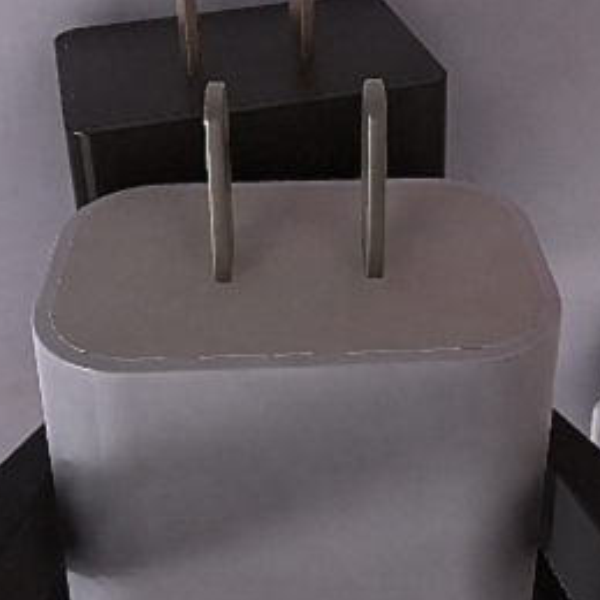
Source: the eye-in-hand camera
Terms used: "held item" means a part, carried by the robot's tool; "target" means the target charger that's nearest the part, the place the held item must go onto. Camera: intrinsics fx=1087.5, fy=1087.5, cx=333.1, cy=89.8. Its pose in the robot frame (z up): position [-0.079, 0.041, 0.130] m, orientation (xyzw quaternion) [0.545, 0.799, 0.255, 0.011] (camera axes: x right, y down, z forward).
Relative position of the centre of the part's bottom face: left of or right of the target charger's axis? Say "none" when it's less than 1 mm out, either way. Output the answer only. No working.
none

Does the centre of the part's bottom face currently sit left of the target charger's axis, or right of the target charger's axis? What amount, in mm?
0.4 mm right

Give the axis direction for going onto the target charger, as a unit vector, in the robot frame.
[0.00, 0.00, -1.00]

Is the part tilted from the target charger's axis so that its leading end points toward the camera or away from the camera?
away

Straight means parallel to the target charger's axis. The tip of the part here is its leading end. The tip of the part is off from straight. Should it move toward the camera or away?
toward

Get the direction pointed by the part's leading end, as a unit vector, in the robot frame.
[-0.07, 0.20, -0.98]

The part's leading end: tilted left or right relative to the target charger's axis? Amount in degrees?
12° right

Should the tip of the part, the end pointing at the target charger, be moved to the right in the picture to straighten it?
No

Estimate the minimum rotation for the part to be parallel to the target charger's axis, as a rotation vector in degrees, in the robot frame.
[-12, -4, 0]

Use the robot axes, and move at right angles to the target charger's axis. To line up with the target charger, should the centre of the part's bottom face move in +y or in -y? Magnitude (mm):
0.2 mm -y

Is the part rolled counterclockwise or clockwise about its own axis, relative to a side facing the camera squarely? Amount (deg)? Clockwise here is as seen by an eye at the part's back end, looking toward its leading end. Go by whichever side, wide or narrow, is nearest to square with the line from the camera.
1° clockwise
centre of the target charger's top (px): (279, 313)
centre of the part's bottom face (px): (298, 353)
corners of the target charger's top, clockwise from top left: (73, 132), (452, 82), (438, 452), (125, 519)
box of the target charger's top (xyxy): [73, 82, 452, 519]
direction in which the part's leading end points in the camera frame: [-0.05, -0.42, 0.91]
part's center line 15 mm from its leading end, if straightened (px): (335, 454)
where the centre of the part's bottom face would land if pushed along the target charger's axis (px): (282, 310)
